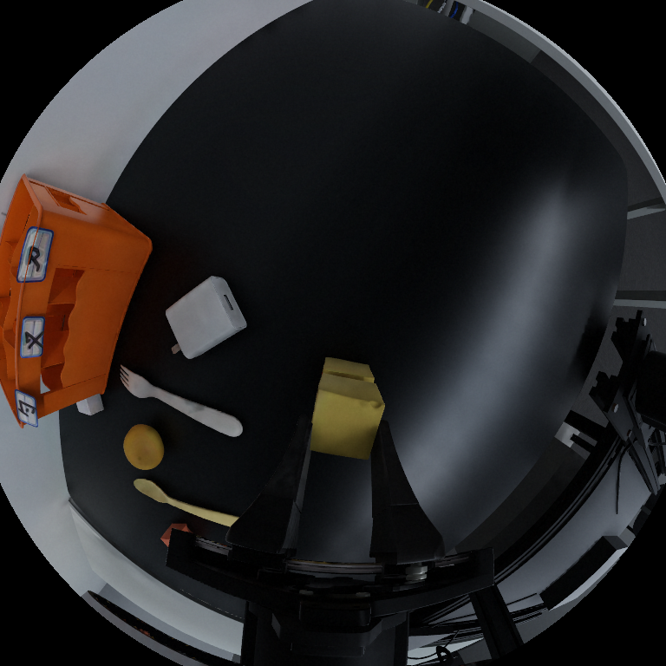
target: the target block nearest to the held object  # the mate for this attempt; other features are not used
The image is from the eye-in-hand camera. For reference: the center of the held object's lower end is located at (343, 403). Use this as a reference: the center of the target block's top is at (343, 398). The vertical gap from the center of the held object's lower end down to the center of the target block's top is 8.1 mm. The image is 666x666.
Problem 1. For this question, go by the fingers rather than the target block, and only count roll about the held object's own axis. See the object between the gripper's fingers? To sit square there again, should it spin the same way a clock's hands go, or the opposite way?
It should spin the opposite way to a clock's hands, by 7°.
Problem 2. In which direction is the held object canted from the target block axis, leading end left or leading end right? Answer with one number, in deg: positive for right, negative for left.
0
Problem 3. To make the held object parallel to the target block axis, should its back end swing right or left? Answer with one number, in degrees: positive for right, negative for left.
0
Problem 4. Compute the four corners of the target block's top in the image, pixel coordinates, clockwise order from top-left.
(322, 368), (375, 378), (363, 425), (313, 416)
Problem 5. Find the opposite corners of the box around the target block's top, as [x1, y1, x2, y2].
[313, 368, 375, 425]
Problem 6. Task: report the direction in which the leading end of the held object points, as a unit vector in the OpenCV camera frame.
[0.04, -0.10, 0.99]
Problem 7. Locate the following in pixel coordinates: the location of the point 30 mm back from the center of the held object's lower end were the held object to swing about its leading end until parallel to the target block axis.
(344, 425)
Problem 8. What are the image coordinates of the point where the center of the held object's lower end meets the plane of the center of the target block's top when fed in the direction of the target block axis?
(343, 399)
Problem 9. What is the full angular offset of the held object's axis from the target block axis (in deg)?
0°
